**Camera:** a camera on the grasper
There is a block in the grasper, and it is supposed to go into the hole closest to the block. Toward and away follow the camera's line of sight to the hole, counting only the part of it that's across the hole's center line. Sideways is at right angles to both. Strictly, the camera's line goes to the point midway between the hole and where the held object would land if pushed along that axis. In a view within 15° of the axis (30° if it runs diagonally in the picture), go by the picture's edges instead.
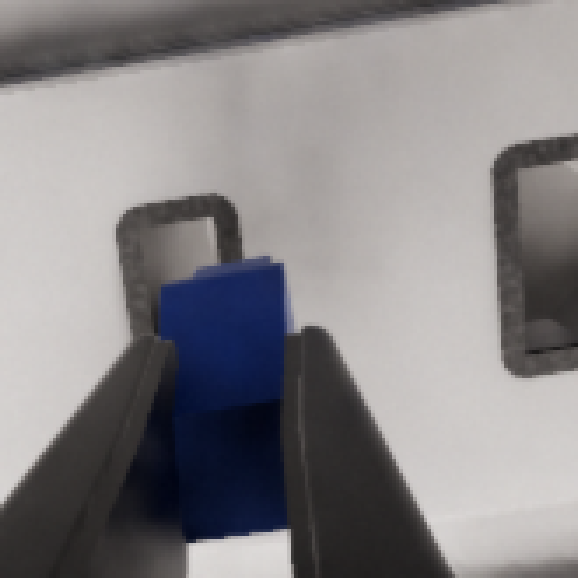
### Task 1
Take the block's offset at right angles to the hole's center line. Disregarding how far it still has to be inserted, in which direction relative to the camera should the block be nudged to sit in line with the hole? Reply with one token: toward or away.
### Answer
toward
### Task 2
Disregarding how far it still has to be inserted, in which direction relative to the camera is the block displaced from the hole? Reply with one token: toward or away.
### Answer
away
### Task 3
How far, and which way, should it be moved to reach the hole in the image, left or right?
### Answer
3.7 mm left
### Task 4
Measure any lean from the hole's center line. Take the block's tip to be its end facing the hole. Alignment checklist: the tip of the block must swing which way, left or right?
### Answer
left
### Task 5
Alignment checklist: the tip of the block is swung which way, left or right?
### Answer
right
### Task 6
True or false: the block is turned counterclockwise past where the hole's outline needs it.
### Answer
True
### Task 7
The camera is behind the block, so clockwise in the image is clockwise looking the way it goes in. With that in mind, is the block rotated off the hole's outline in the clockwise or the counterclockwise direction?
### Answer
It's rotated off in the counterclockwise direction.
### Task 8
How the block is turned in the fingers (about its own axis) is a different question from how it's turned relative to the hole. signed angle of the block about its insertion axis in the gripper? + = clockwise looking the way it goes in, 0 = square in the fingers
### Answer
-7°
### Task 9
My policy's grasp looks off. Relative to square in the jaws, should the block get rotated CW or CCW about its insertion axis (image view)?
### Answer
CW
